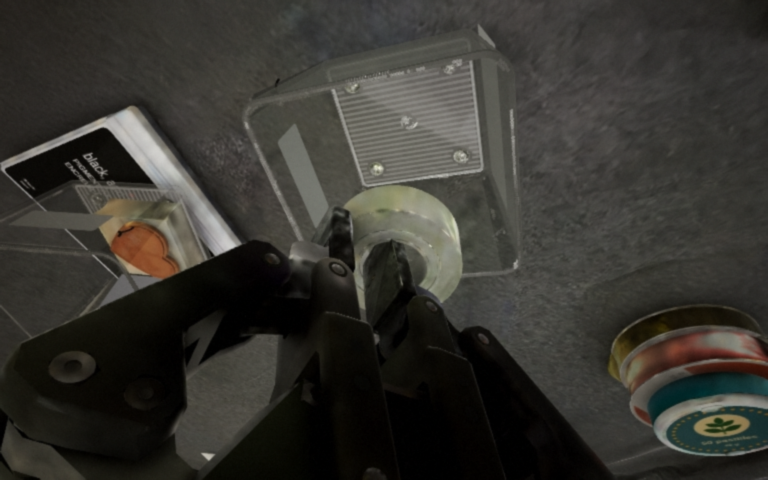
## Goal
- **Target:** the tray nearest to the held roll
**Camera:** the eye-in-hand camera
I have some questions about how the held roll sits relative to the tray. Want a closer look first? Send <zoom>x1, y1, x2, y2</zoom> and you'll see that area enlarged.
<zoom>140, 0, 600, 460</zoom>
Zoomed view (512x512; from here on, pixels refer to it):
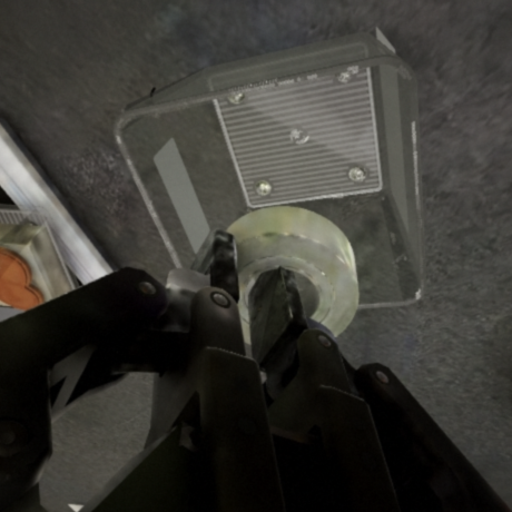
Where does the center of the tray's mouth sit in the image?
[282, 219]
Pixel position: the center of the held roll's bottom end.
[283, 266]
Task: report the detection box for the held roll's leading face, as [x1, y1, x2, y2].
[215, 205, 354, 318]
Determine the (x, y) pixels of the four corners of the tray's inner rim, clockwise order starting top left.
[113, 121], [407, 59], [421, 300], [207, 316]
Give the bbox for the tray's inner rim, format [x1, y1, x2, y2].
[113, 59, 421, 316]
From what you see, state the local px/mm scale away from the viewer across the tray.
2.2
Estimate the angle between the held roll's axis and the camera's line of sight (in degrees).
36 deg
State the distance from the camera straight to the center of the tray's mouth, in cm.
17.1 cm
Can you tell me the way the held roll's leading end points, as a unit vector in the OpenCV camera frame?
[0.08, -0.59, 0.81]
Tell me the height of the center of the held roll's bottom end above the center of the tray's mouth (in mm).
7.9 mm
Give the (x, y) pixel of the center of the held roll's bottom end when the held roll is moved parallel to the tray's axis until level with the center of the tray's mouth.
[286, 253]
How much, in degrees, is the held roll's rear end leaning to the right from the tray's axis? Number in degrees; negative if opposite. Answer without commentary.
3
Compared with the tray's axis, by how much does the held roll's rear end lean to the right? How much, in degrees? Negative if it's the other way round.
3
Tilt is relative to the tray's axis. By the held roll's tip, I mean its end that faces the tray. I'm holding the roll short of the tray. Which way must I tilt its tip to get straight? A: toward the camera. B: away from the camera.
A
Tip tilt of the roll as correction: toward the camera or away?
As correction, the tip should be tilted 5° toward the camera.
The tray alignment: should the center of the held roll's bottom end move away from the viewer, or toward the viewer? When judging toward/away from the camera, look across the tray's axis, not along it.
toward
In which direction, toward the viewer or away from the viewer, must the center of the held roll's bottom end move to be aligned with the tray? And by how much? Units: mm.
toward, 15.9 mm
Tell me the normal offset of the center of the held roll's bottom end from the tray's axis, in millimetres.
16.4 mm
